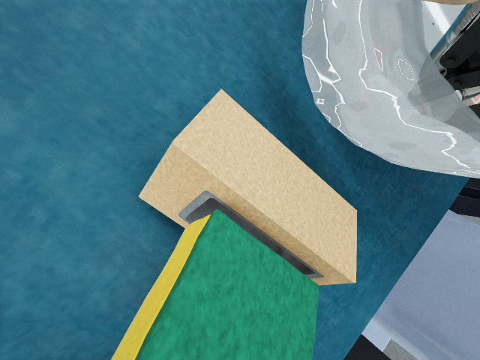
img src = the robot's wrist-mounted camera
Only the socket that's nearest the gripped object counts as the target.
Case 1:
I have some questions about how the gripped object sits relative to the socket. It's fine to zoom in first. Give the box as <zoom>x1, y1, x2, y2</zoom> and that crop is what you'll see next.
<zoom>70, 70, 360, 360</zoom>
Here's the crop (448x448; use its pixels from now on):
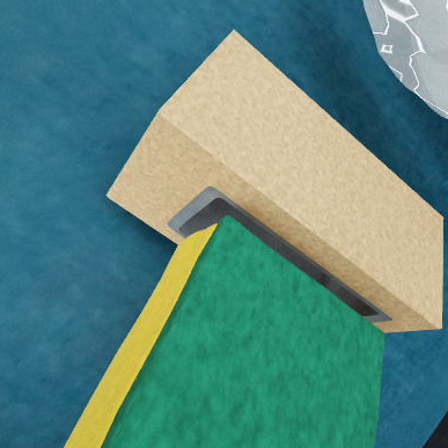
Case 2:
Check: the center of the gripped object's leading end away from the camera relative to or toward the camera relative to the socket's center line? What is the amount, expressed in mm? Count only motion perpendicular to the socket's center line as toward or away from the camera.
6.3 mm toward
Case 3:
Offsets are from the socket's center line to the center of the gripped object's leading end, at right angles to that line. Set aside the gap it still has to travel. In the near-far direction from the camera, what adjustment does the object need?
Move it farther from the camera.
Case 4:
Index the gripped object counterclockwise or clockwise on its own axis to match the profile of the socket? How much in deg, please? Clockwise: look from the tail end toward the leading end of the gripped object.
3° counterclockwise
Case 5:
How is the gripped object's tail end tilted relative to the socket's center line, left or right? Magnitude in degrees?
1° right
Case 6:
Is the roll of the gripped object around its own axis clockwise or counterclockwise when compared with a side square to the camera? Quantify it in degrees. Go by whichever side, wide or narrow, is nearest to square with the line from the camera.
33° clockwise
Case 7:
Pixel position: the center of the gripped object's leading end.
[281, 283]
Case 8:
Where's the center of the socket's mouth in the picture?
[274, 270]
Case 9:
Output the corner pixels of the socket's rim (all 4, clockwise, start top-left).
[175, 229], [219, 195], [380, 314], [312, 322]
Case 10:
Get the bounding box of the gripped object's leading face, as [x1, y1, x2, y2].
[180, 210, 386, 333]
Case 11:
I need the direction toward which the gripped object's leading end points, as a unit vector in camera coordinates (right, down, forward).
[0.33, -0.69, 0.64]
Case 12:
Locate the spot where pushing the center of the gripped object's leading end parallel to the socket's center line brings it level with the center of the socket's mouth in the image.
[286, 266]
